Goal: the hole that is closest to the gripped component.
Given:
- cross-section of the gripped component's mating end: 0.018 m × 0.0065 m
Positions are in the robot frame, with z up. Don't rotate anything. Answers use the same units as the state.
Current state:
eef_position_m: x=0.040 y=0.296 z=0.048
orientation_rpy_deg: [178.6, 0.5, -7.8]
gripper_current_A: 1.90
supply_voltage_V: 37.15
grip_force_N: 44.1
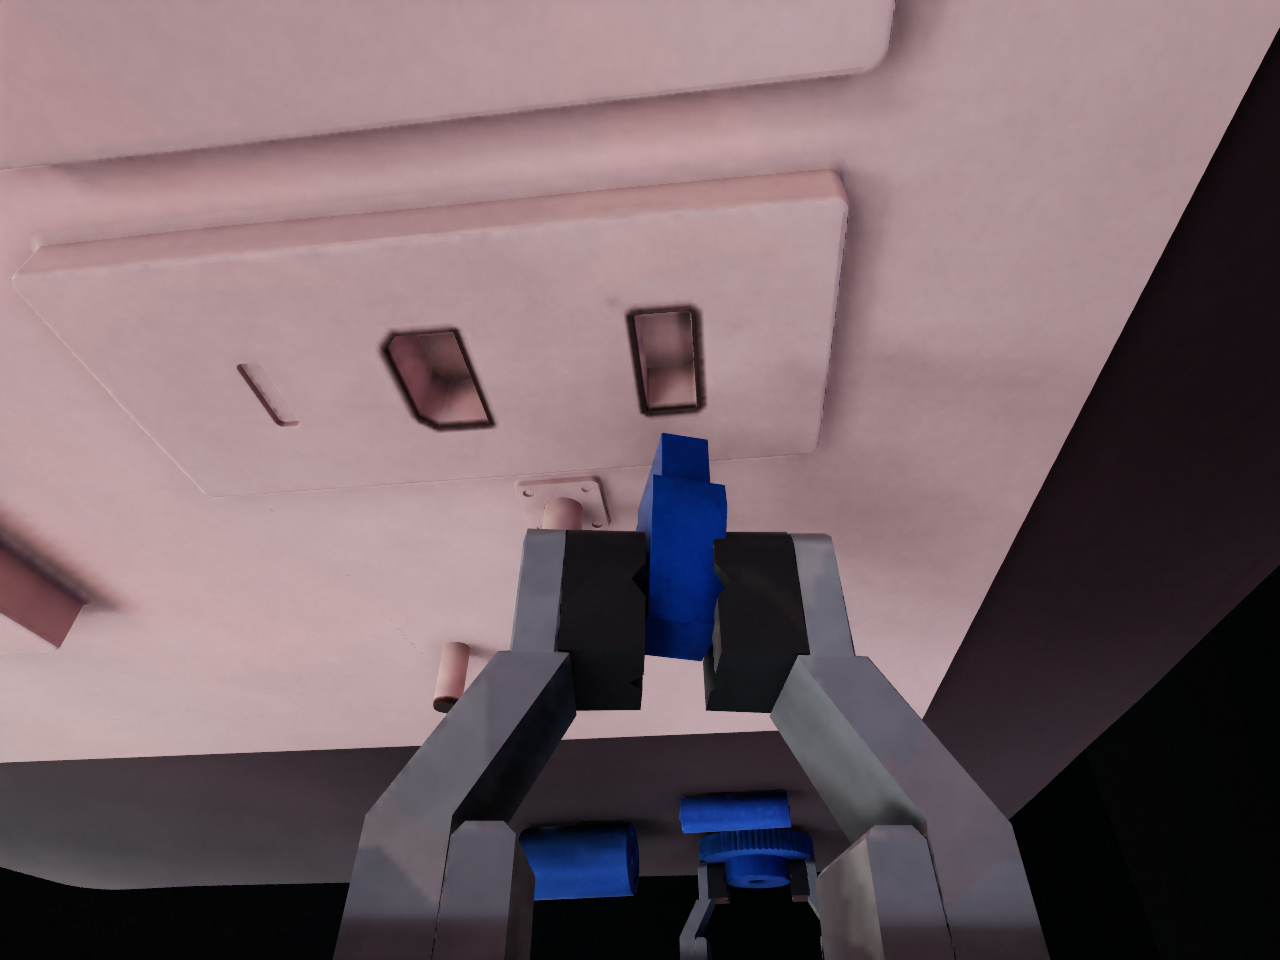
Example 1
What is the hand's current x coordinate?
0.040 m

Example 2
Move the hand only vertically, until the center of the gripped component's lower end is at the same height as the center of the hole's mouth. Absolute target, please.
x=0.040 y=0.296 z=0.028

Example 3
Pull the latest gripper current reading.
1.90 A

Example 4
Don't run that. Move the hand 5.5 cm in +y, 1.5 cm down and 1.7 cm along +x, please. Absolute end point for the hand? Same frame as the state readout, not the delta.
x=0.057 y=0.351 z=0.033
